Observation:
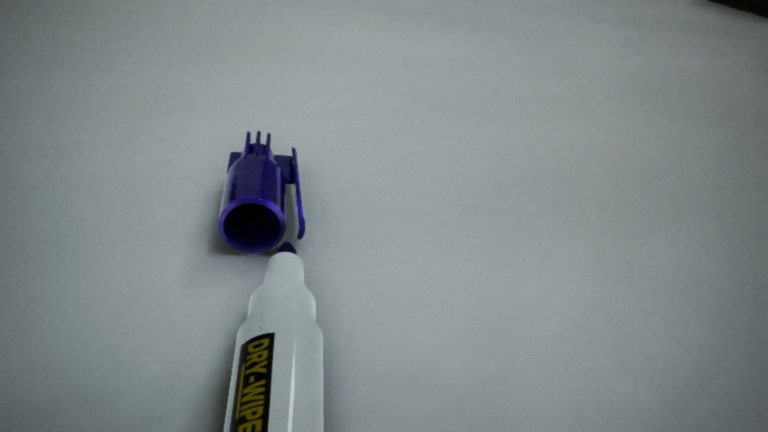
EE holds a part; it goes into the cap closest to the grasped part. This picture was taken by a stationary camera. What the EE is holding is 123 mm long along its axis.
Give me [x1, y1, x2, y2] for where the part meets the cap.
[200, 170, 430, 400]
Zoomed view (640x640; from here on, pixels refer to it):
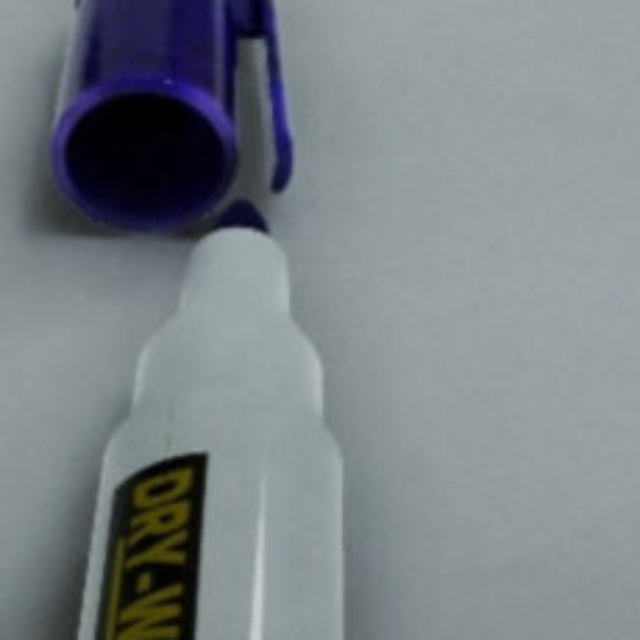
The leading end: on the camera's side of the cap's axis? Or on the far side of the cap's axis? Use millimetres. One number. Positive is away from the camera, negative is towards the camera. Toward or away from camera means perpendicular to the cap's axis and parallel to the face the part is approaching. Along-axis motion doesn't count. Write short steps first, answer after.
Leading end at [241, 205], cap at [145, 159]
Gap along the axis ≈ 12.5 mm
Pushed straight in, it lands at [241, 121]
Its miss has a component of 41.5 px towards the camera
Scale that way ≈ 10.13 px/mm
Offset = 41.5 / 10.13 = 4.1 mm
So: -4.1
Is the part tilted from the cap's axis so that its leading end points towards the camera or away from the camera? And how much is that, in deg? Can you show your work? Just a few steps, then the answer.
If it were straight, the part would be seen about 34° from end-on
It's seen about 37° from end-on
Its back end leans 37 - 34 = 3° away from the camera, so its leading end points towards the camera
So: Towards, 3 deg
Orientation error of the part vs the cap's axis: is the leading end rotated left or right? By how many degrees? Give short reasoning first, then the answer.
Leading end at [241, 205]
30 mm back along its center line: [222, 489]
If it were straight, that would be at [242, 472]
The difference has a component of 19.2 px left
At about 16.05 px/mm, that's 19.2 / 16.05 = 1.2 mm
Its back end leans asin(1.2 / 30) = 2° that way, so its leading end points right
So: Right, 2 deg
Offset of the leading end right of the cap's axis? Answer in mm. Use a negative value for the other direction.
7.8
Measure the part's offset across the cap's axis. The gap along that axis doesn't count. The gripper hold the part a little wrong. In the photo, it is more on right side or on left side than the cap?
Right side
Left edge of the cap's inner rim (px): [63, 156]
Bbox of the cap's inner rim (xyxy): [65, 91, 224, 223]
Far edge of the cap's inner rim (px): [143, 224]
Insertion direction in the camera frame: [-0.13, -0.52, 0.84]
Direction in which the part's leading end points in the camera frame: [-0.09, -0.56, 0.82]
